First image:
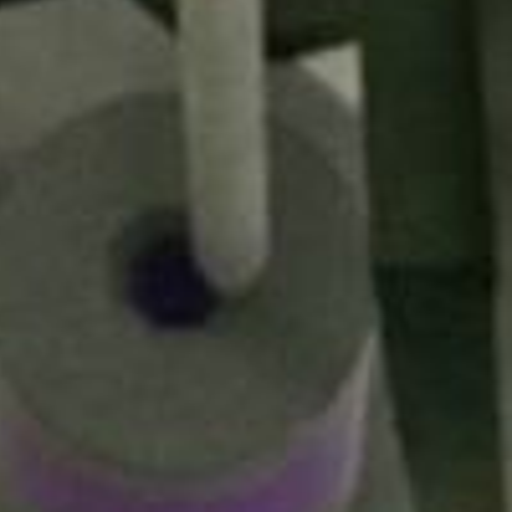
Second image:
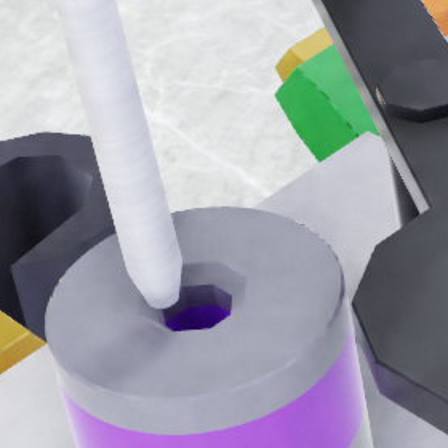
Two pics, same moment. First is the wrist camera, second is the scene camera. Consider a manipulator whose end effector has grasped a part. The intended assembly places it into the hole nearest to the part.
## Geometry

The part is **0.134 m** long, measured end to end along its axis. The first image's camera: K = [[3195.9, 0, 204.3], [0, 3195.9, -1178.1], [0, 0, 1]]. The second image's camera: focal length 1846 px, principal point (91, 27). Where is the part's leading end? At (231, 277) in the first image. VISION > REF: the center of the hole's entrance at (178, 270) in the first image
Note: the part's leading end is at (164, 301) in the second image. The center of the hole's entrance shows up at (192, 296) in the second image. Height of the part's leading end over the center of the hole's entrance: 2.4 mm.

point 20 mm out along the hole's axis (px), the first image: (186, 113)
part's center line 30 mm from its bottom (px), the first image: (221, 50)
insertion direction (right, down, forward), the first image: [-0.03, 0.80, 0.61]
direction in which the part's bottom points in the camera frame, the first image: [0.03, 0.77, 0.64]
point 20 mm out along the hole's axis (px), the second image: (152, 116)
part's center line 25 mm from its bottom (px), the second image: (100, 60)
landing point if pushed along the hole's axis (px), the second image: (169, 322)
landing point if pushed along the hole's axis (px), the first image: (230, 295)

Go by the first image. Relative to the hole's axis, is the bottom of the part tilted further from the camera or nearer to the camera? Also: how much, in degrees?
further, 3 degrees

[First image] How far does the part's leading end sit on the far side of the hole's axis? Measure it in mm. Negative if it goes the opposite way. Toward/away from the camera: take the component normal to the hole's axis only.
-1.5

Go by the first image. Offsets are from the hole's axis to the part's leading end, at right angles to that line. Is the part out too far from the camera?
No

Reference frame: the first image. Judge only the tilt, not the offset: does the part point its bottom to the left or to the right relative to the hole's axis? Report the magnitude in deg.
right, 3 degrees

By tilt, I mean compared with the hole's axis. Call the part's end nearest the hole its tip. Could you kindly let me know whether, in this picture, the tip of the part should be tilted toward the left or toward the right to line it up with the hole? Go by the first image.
The tip should be tilted toward the left.

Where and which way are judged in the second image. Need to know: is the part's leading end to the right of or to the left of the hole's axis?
left

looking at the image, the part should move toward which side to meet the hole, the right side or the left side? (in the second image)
the right side
